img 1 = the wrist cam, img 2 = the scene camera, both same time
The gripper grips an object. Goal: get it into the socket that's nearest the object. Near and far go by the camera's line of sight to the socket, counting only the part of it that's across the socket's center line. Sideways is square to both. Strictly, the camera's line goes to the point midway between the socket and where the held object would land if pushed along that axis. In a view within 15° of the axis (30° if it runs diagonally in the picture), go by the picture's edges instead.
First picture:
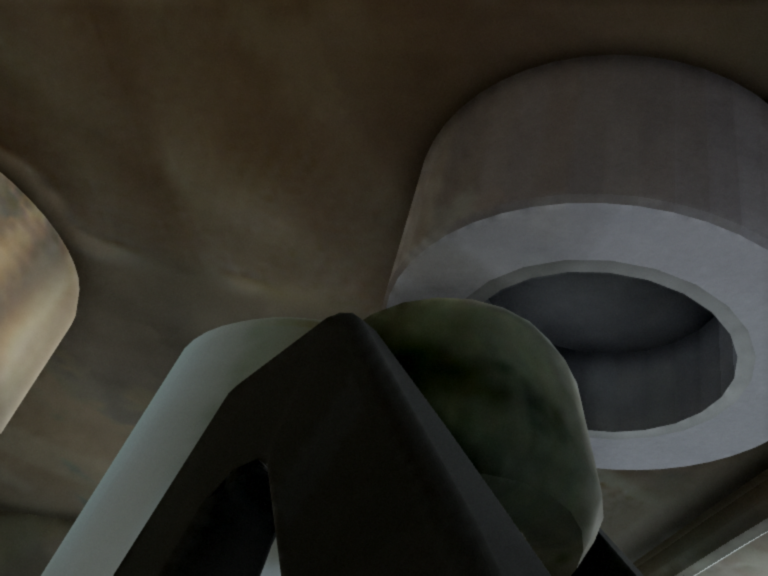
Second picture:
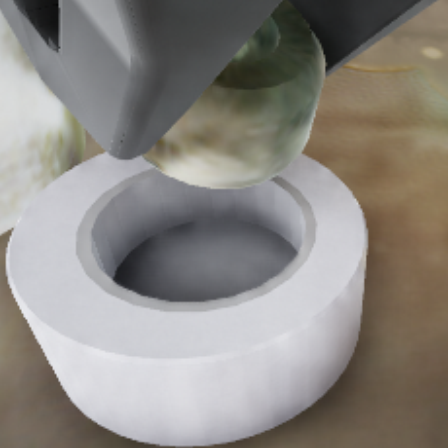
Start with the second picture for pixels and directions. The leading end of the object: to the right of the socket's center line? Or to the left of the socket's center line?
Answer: right

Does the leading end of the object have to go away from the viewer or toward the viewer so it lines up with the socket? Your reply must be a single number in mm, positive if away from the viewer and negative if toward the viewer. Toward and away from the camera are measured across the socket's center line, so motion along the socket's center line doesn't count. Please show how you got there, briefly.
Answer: The second picture: leading end at (216, 124), socket at (204, 227)
The first picture: leading end at (440, 388), socket at (593, 360)
Let g be the gap along the axis, d the offset away from the second picture's camera, and s the offset to the right in the second picture
s ≈ 3.3 mm
In the second picture it looks 13.8 mm out along the axis: 0.73 g + 0.69 d - 0.02 s = 13.8
In the first picture it looks -13.3 mm across the axis (right is positive): -1.0 d - 0.05 s = -13.3
Solving: g = 6.6 mm, d = 13.1 mm
Answer: -13.1

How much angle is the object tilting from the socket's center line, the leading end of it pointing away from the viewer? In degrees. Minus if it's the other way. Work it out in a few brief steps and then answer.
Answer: If it were straight, the object would be seen about 55° from end-on
It's seen about 42° from end-on
Its rear end leans 55 - 42 = 13° toward the viewer, so its leading end points away from the viewer
Answer: 13

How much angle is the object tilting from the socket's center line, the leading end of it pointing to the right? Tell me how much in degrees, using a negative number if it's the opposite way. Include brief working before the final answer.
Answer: Leading end at (216, 124)
10 mm back along its center line: (221, 70)
If it were straight, that would be at (207, 57)
The difference has a component of 12.0 px to the right
At about 8.78 px/mm, that's 12.0 / 8.78 = 1.4 mm
Its rear end leans asin(1.4 / 10) = 8° that way, so its leading end points to the left
Answer: -8
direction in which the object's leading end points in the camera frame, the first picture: [0.01, -0.64, 0.77]
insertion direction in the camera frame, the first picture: [0.22, -0.75, 0.62]
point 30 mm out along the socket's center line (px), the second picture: (164, 1)
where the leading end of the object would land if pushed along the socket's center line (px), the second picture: (221, 162)
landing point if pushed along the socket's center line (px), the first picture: (453, 331)
